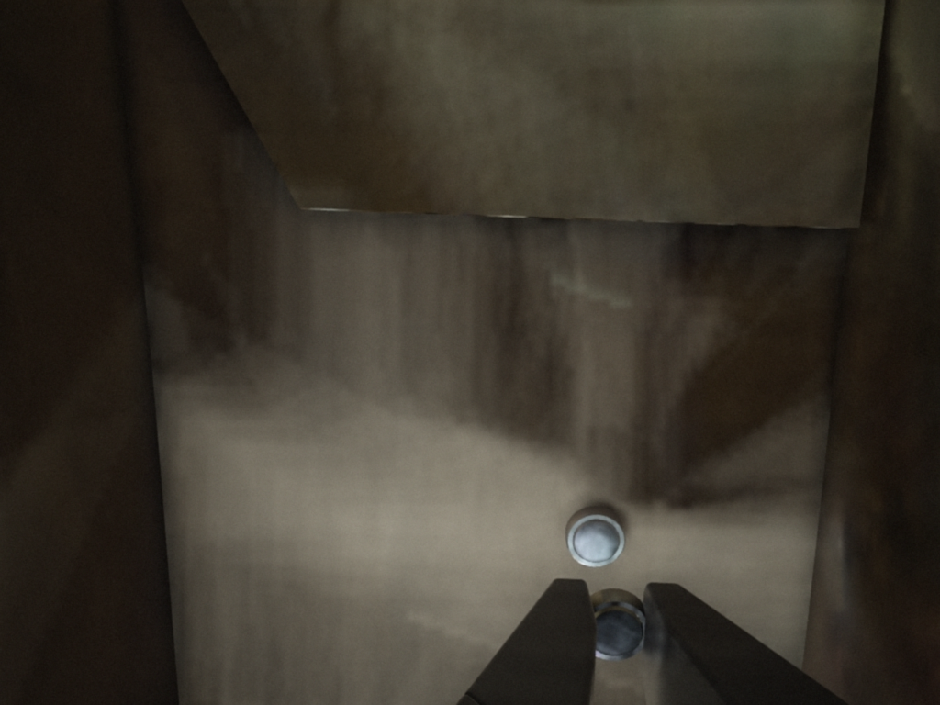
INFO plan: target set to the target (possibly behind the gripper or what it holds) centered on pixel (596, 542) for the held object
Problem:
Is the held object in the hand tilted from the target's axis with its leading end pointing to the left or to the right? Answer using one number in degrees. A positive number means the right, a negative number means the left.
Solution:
1
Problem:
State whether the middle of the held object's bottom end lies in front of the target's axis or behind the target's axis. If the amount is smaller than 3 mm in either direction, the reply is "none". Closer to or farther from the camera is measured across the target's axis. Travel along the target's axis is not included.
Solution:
none
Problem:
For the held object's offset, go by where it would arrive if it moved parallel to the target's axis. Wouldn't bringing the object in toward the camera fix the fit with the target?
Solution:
Yes
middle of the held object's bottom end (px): (612, 618)
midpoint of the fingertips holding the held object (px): (603, 620)
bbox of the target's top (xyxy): [567, 515, 625, 569]
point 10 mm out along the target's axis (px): (604, 576)
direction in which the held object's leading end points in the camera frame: [0.06, -0.24, 0.97]
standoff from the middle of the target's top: 17 mm
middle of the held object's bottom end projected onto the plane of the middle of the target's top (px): (598, 554)
